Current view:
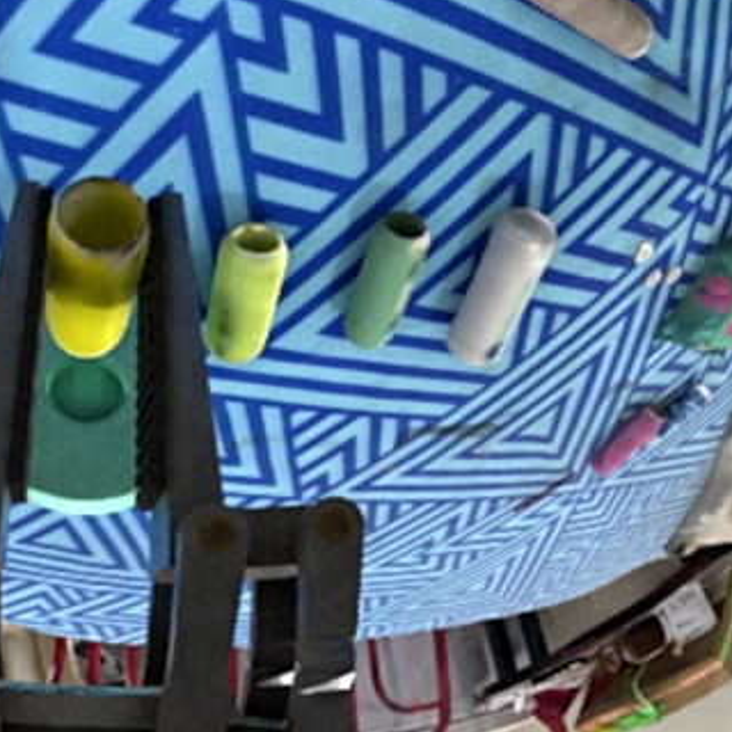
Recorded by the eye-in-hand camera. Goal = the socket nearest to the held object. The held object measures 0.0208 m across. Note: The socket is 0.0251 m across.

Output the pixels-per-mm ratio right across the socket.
3.3
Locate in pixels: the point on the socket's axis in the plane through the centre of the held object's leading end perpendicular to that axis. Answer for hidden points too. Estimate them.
[86, 336]
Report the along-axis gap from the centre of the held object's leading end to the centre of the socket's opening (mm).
35.3 mm
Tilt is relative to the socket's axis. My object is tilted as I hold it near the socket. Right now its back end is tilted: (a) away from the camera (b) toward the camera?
b
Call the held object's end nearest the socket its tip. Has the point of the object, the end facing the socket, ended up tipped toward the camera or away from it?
Away from it
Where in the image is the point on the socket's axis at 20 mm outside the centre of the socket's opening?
[86, 359]
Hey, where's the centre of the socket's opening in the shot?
[86, 385]
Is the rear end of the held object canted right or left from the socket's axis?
Right
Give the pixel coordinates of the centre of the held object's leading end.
[85, 326]
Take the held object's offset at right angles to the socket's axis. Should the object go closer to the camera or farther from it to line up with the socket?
Closer
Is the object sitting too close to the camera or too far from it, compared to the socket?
Too far
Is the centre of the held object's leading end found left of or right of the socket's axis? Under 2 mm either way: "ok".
ok
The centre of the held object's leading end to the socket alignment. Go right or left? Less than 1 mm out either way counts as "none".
none
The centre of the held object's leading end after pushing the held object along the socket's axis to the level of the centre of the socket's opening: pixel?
[85, 376]
